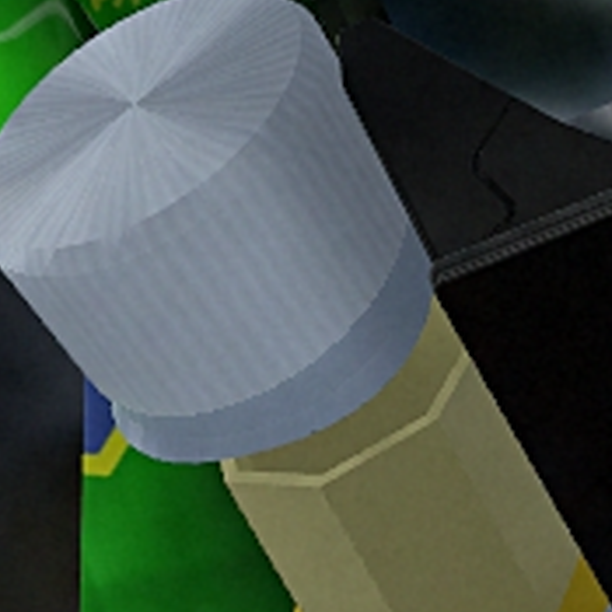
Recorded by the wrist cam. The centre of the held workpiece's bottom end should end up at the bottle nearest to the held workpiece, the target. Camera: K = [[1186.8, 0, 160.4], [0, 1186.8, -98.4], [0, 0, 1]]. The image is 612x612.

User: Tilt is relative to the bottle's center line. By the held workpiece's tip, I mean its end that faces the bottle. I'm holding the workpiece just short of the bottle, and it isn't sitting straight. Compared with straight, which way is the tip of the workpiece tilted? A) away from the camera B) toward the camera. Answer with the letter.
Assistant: A
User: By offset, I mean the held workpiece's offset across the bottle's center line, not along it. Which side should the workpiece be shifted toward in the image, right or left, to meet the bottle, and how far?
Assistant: Right, 2.6 mm
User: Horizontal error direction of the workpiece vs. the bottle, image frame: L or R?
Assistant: L
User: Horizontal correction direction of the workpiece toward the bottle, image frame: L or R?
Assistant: R
